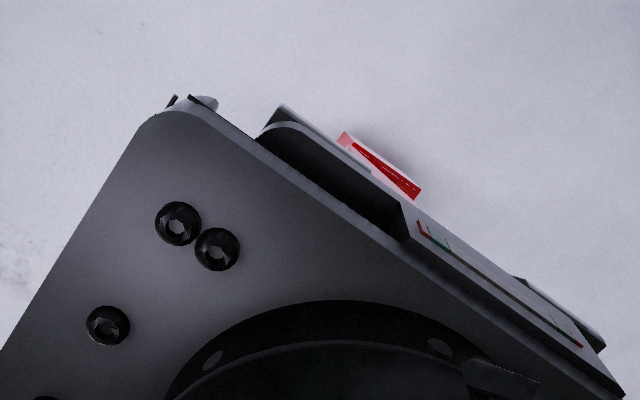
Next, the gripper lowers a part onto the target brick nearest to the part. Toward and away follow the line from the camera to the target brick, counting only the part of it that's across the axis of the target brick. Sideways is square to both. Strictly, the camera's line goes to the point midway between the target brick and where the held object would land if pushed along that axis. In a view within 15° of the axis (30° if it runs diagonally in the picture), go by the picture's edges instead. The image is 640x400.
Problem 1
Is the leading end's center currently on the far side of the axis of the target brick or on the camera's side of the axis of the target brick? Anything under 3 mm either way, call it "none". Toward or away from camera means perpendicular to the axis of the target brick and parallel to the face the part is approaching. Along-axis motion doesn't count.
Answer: Camera's side
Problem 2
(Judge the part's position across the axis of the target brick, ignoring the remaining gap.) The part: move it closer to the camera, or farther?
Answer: Farther
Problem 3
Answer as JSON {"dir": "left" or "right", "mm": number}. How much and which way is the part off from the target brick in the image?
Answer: {"dir": "left", "mm": 4.2}
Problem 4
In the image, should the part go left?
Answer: No
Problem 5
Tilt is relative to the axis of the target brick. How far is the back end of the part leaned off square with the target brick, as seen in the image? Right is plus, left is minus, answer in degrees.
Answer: -8.9°
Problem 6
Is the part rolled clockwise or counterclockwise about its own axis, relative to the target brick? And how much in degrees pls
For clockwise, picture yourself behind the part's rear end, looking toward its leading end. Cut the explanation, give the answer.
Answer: 5.6° clockwise
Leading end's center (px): (351, 207)
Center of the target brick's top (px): (363, 203)
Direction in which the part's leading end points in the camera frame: [0.03, -0.34, 0.94]
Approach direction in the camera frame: [-0.14, -0.32, 0.94]
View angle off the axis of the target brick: 22.9°
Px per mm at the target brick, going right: 2.9
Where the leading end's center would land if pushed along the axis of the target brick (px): (346, 199)
